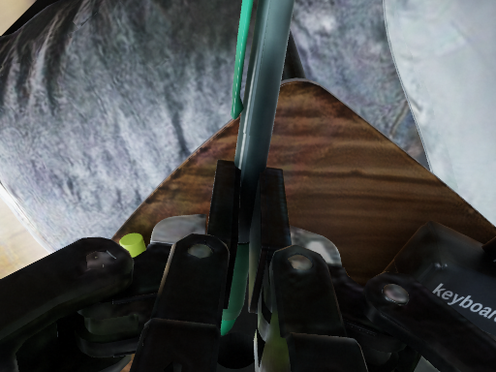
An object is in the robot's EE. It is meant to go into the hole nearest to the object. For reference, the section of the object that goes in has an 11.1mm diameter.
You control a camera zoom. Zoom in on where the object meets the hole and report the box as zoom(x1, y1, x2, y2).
zoom(160, 262, 270, 372)
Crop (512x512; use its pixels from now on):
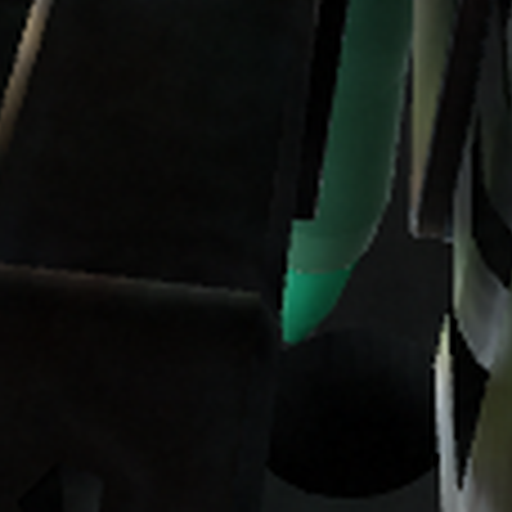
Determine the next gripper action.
Swing the object's back end 8° left and 5° away from the camera, pivoting on its leading end. Shift the object 4.4 mm right and 5.8 mm towards the camera. Then guide it straight in.
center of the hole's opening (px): (352, 409)
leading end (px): (292, 334)
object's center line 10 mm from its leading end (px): (306, 245)
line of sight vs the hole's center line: 43°
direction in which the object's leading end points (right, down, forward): [-0.14, 0.85, 0.51]
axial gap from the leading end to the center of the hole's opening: 2.4 mm
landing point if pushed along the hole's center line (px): (293, 356)
